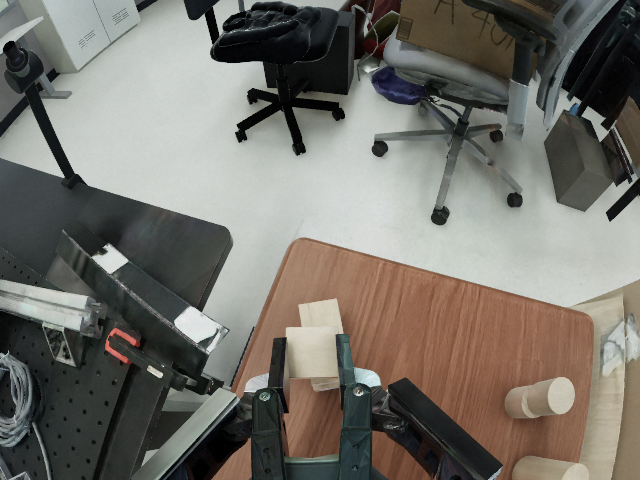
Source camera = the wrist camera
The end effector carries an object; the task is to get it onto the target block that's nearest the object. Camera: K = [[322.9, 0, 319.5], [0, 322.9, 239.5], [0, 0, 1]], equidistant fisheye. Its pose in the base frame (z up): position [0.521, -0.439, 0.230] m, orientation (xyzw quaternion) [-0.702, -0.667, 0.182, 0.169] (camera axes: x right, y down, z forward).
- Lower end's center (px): (313, 354)
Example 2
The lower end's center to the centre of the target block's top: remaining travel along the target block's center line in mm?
Hard to tell when looking along the axis: probably 1 to 22 mm. A look from the side would settle it.
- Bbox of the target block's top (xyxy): [288, 325, 338, 375]
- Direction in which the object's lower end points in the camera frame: [0.03, 0.47, 0.88]
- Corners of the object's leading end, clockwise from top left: (288, 331), (337, 330), (339, 378), (288, 379)
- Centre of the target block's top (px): (312, 350)
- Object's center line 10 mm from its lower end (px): (312, 352)
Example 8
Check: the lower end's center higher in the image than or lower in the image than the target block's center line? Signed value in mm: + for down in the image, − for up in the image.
4
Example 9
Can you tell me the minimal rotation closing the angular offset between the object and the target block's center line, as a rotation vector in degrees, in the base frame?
[0, -1, 0]
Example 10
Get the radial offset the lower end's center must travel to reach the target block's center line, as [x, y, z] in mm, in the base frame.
[-3.8, -0.7, 0.0]
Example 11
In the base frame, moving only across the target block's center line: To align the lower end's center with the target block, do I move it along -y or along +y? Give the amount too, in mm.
1 mm -y
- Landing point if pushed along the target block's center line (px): (314, 356)
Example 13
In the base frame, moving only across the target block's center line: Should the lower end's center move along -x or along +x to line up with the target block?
-x
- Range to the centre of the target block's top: 20.2 cm
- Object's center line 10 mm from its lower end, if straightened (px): (312, 352)
